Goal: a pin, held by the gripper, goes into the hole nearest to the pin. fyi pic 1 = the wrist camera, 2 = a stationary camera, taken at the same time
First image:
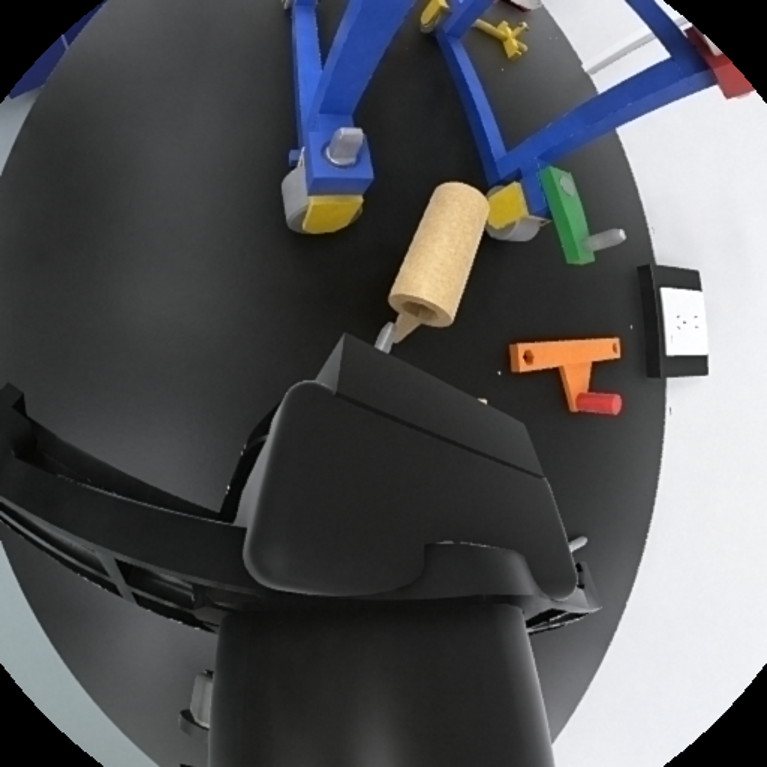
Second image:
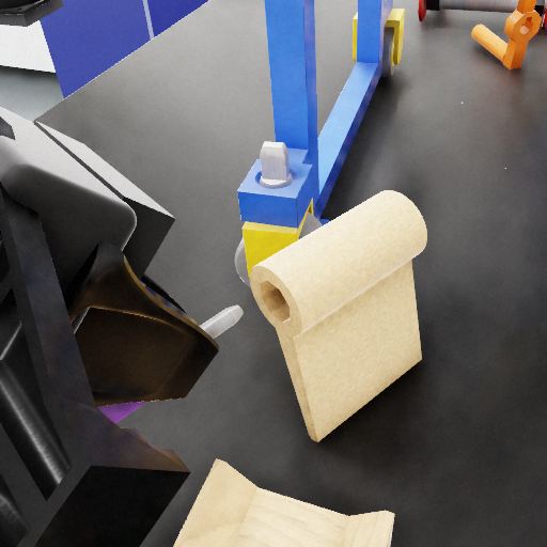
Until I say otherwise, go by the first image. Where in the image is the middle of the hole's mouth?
[419, 311]
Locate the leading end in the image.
[393, 323]
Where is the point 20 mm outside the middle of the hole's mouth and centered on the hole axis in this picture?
[402, 356]
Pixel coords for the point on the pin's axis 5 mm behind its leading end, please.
[387, 335]
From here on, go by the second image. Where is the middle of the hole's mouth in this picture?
[274, 301]
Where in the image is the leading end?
[240, 309]
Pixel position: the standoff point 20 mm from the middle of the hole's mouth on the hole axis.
[226, 332]
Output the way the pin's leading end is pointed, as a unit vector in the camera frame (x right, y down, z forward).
[0.77, -0.52, 0.37]
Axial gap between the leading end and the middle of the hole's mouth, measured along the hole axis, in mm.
9 mm
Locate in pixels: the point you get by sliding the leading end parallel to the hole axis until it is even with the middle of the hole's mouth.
[261, 296]
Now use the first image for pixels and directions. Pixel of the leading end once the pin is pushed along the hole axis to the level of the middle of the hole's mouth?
[401, 303]
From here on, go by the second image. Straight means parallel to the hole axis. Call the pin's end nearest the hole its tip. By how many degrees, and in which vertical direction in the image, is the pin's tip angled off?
2° up
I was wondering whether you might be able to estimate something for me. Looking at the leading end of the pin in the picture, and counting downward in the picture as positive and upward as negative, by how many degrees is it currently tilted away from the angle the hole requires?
-2°
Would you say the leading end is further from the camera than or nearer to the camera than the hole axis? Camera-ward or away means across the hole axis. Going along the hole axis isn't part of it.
Further
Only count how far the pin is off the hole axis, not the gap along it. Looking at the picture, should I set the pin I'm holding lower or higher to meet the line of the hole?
lower
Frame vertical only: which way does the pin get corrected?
Toward the bottom
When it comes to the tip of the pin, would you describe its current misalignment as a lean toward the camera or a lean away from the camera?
Toward
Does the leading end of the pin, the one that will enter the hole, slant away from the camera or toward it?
toward
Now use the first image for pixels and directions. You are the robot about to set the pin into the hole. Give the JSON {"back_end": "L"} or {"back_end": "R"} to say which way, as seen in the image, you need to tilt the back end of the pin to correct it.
{"back_end": "R"}
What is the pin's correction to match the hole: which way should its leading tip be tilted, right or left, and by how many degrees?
Left, 3 degrees
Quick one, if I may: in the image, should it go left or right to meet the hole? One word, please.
right
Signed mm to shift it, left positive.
-8 mm
